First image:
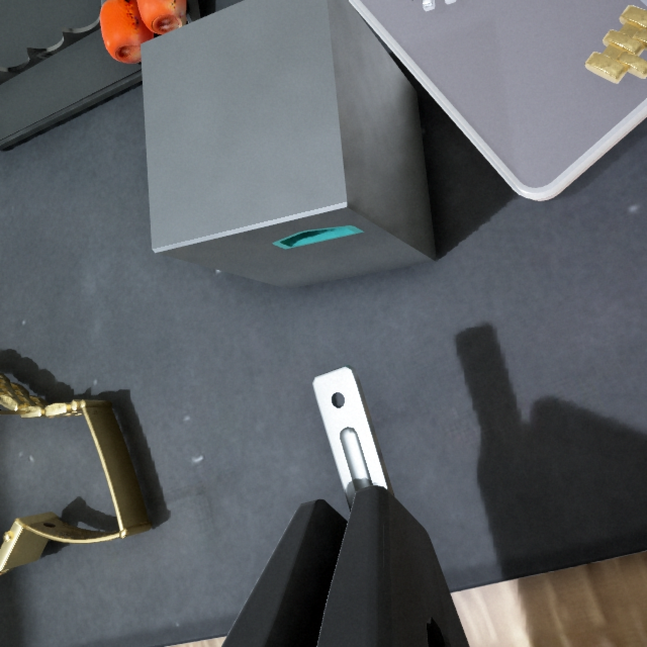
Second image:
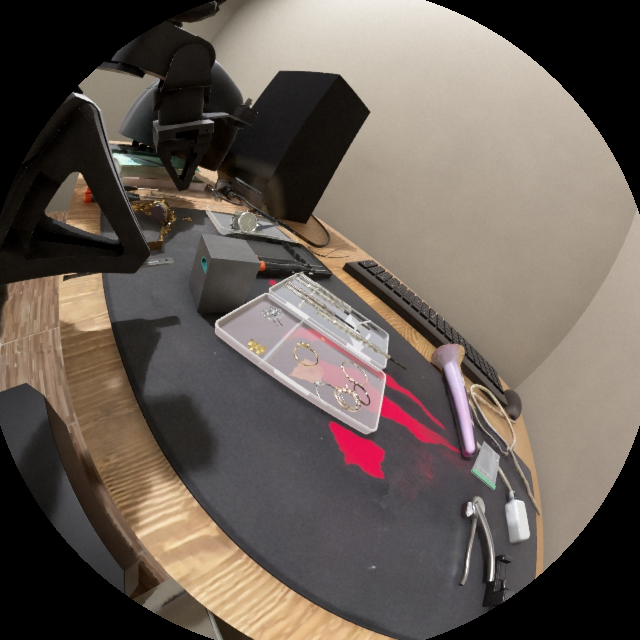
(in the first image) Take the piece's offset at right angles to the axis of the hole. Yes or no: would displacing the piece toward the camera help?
No
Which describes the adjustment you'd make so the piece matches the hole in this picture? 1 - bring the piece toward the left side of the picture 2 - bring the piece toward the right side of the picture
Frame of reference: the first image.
1
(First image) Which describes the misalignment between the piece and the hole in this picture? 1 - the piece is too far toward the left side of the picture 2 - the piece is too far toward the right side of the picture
2
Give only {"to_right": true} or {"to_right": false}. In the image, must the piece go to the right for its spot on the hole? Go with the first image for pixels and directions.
{"to_right": false}
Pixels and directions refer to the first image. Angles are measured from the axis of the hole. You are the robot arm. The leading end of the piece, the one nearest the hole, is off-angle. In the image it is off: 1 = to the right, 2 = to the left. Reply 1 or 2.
2
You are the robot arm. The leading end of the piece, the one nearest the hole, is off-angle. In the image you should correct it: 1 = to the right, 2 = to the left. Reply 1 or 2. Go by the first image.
1
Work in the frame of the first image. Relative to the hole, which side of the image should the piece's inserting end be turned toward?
Right
